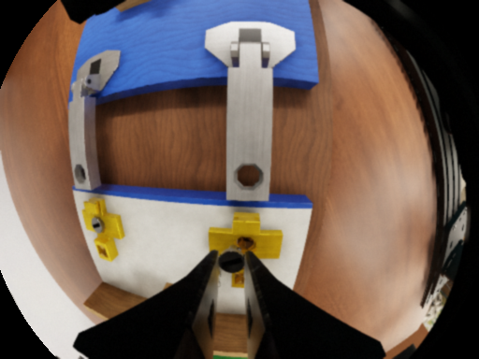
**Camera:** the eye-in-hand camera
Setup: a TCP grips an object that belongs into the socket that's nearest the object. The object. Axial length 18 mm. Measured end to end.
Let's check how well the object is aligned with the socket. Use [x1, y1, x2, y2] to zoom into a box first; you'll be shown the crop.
[180, 190, 280, 290]
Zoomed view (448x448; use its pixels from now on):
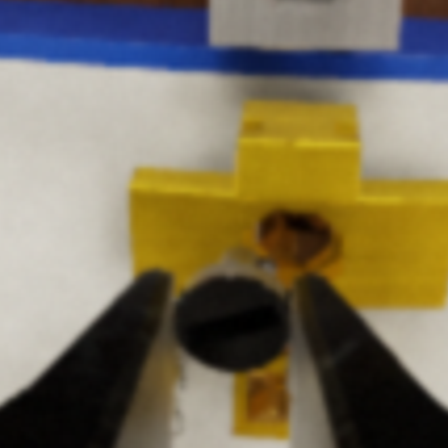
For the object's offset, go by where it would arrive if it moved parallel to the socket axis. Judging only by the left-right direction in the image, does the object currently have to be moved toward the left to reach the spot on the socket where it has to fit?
No
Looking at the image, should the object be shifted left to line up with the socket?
No
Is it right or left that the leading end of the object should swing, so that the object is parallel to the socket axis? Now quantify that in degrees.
right, 1 deg
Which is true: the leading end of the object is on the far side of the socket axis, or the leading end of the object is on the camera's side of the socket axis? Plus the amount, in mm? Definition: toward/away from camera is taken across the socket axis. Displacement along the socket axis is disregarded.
camera's side, 1 mm
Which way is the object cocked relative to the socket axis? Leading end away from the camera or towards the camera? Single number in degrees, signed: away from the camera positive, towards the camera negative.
9
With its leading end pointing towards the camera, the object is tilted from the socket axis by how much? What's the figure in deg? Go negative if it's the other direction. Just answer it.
-9
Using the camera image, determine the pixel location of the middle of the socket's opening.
(292, 254)
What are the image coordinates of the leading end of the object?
(241, 261)
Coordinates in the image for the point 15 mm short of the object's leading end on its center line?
(234, 313)
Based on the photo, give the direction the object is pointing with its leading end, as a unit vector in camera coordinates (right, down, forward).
[0.03, -0.08, 1.00]
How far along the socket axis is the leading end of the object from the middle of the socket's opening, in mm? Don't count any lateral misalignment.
3 mm
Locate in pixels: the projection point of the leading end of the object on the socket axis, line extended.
(292, 268)
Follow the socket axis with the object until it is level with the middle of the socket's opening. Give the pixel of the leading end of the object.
(243, 247)
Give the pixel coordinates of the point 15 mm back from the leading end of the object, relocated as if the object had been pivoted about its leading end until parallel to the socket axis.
(231, 327)
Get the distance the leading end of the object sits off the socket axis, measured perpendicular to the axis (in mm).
7 mm
